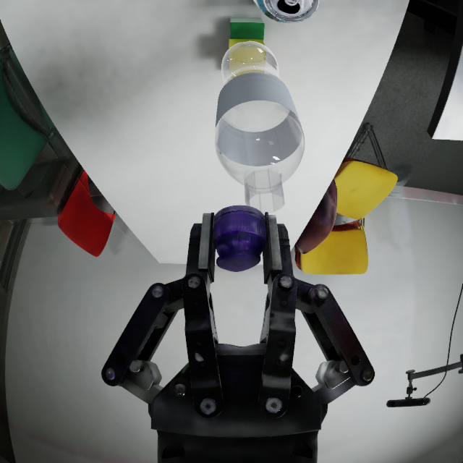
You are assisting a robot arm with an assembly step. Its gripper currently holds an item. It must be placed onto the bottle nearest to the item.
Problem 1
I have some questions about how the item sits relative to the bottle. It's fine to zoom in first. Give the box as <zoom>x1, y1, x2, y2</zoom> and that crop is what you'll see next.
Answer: <zoom>170, 140, 310, 280</zoom>
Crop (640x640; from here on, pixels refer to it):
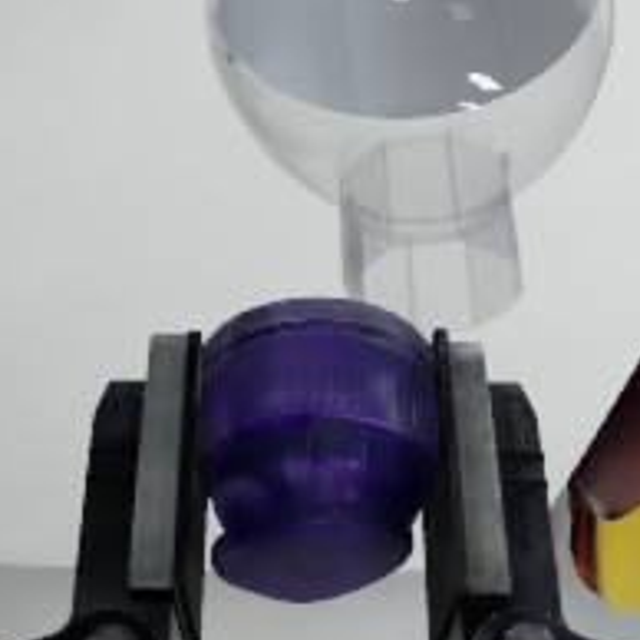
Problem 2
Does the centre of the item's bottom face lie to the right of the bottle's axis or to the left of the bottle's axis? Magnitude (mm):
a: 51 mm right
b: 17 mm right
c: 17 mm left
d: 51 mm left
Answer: c
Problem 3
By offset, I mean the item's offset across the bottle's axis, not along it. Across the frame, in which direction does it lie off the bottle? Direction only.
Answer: left
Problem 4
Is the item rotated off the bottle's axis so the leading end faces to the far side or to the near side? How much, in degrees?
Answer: far side, 6°
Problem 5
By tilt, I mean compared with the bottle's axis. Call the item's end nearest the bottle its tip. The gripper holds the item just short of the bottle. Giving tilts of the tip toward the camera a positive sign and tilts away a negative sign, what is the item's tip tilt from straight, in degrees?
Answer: -6°
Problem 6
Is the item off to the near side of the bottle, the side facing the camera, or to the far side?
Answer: near
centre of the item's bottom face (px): (316, 370)
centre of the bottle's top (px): (435, 289)
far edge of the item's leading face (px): (324, 433)
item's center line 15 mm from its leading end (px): (316, 469)
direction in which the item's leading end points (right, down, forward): [0.01, -0.85, 0.53]
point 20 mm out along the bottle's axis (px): (444, 416)
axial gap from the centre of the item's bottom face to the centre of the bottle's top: 14 mm
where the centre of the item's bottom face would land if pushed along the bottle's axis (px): (315, 283)
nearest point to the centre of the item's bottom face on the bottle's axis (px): (442, 376)
